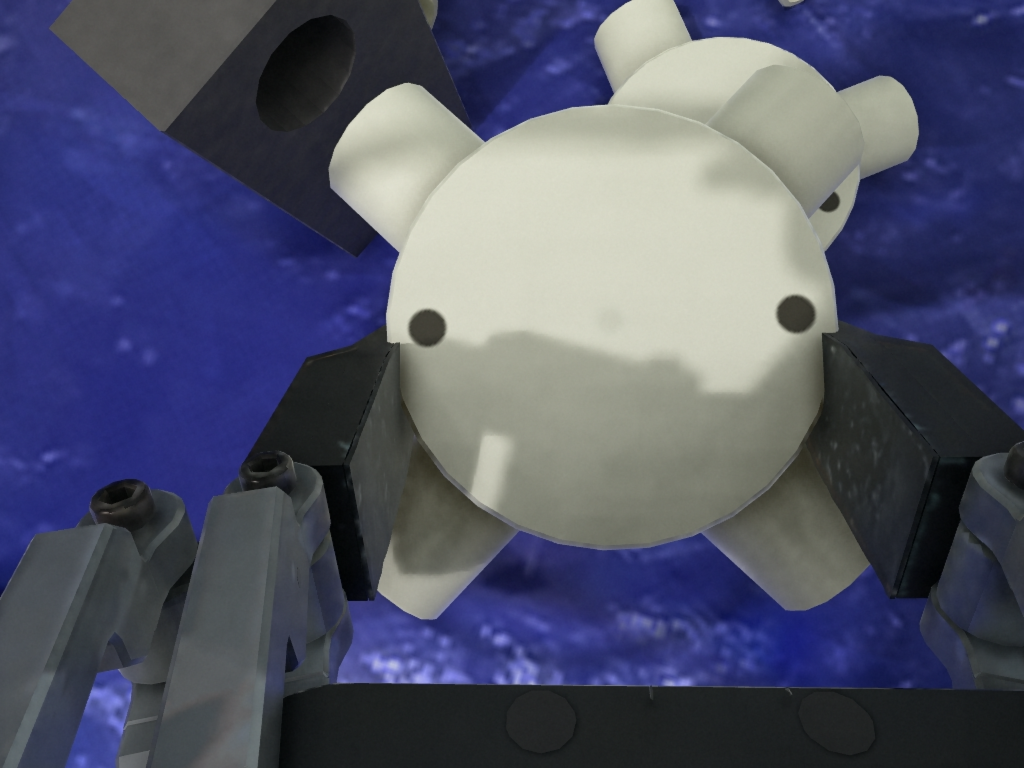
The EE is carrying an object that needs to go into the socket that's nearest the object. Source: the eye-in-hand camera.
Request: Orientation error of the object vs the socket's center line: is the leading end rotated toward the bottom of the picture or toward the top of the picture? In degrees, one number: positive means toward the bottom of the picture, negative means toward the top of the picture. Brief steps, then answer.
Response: Leading end at x=377, y=139
50 mm back along its center line: x=578, y=323
If it were straight, that would be at x=581, y=319
The difference has a component of 4.7 px toward the bottom of the picture
At about 5.73 px/mm, that's 4.7 / 5.73 = 0.8 mm
Its rear end leans asin(0.8 / 50) = 1° that way, so its leading end points toward the top of the picture
So: -1
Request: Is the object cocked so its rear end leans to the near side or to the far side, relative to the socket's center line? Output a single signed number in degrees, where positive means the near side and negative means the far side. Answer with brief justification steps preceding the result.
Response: Leading end at x=377, y=139
50 mm back along its center line: x=578, y=323
If it were straight, that would be at x=581, y=319
The difference has a component of 0.9 px to the far side
At about 0.57 px/mm, that's 0.9 / 0.57 = 1.6 mm
Its rear end leans asin(1.6 / 50) = 2° that way, so its leading end points to the near side
So: -2
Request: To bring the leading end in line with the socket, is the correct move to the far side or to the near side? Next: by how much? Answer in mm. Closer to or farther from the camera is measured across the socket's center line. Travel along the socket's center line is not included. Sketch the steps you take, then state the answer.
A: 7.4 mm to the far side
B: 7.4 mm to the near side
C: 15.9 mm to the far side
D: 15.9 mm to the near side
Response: Leading end at x=377, y=139, socket at x=308, y=76
Gap along the axis ≈ 22.9 mm
Pushed straight in, it lands at x=289, y=61
Its miss has a component of 23.9 px to the near side
Scale that way ≈ 3.22 px/mm
Offset = 23.9 / 3.22 = 7.4 mm
So: A
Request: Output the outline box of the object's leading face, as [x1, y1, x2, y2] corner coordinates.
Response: [326, 80, 424, 192]
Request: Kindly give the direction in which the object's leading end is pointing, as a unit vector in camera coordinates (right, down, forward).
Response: [-0.73, -0.68, 0.08]
